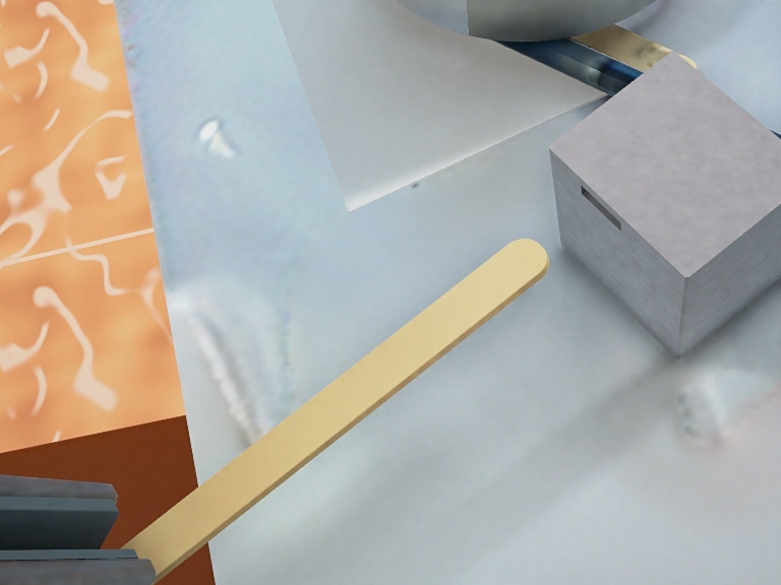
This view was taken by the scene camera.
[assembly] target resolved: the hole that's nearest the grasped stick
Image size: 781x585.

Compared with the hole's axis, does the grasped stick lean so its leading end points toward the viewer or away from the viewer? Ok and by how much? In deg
toward, 1°
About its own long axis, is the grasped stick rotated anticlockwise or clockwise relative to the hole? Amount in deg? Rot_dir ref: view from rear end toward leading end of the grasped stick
anticlockwise, 14°
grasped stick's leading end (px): (541, 247)
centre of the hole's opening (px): (600, 208)
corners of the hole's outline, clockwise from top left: (580, 184), (621, 223), (621, 231), (581, 193)
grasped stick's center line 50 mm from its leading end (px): (324, 418)
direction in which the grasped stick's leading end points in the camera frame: [0.79, -0.61, 0.08]
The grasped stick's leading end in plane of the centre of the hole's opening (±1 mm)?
no
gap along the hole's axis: 14.3 mm
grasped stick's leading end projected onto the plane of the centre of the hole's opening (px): (601, 200)
